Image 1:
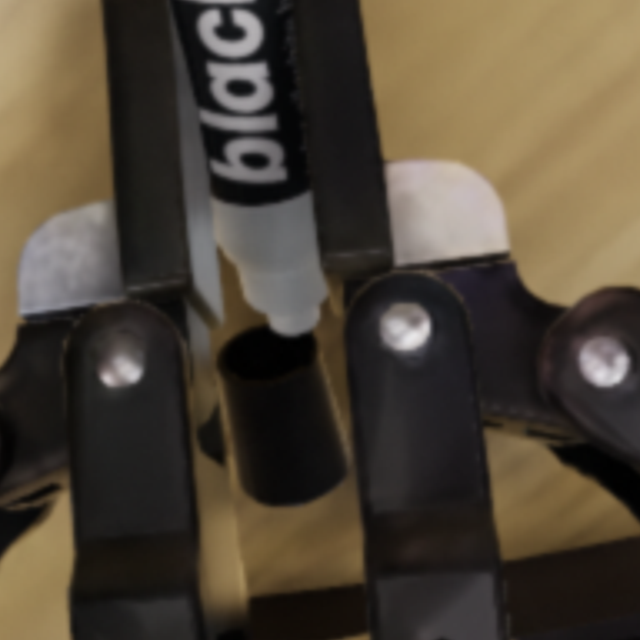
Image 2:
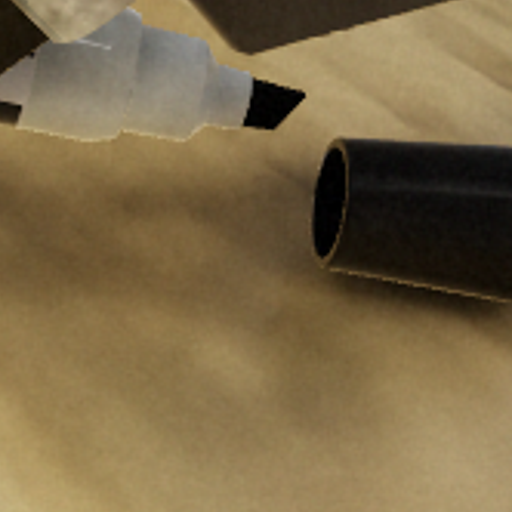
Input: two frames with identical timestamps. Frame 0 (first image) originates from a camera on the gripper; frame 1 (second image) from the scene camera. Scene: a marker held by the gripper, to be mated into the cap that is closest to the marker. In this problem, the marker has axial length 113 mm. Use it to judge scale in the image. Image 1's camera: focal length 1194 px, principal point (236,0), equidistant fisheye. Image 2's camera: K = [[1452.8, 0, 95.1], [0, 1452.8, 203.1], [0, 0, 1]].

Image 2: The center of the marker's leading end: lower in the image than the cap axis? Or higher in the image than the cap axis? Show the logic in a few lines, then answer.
Leading end at (301,106), cap at (329,202)
Gap along the axis ≈ 4.7 mm
Pushed straight in, it lands at (340,111)
Its miss has a component of 92.0 px toward the top of the picture
Scale that way ≈ 8.61 px/mm
Offset = 92.0 / 8.61 = 10.7 mm
Answer: Higher
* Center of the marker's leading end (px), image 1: (302,359)
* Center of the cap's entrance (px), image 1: (266,352)
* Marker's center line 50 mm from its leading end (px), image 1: (243,44)
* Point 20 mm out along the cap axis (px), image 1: (241,241)
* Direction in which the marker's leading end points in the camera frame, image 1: [0.17, 0.89, 0.42]
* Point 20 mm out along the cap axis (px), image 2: (160,182)
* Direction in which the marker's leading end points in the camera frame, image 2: [0.97, 0.19, 0.13]
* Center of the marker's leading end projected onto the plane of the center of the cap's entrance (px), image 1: (308,384)
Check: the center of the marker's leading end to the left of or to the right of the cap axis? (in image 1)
Right
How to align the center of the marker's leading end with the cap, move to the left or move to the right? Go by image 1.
Left
